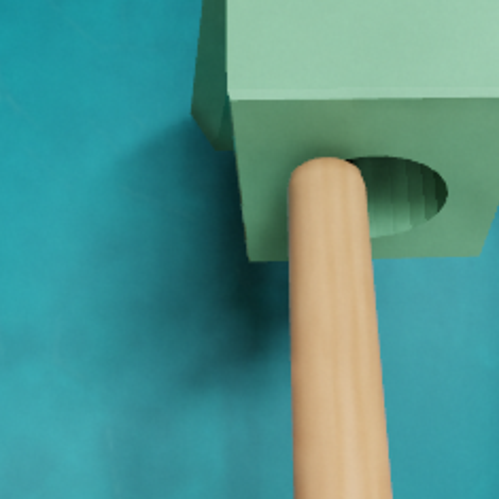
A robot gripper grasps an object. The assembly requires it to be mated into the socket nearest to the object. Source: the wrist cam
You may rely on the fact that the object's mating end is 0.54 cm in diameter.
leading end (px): (325, 172)
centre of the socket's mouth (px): (371, 199)
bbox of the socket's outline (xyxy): [294, 156, 448, 237]
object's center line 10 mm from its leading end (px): (332, 314)
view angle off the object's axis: 58.2°
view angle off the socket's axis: 58.7°
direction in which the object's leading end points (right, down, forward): [-0.06, -0.93, 0.35]
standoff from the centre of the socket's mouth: 1.2 mm
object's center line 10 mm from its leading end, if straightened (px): (332, 312)
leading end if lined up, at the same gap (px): (372, 214)
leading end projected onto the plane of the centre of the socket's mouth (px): (324, 156)
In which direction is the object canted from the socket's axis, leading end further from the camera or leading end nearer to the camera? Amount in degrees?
nearer, 1.3°
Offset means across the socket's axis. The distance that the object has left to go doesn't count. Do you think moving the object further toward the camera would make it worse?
Yes
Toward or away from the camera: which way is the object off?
Toward the camera
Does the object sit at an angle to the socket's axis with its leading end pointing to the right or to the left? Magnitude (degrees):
left, 0.2°
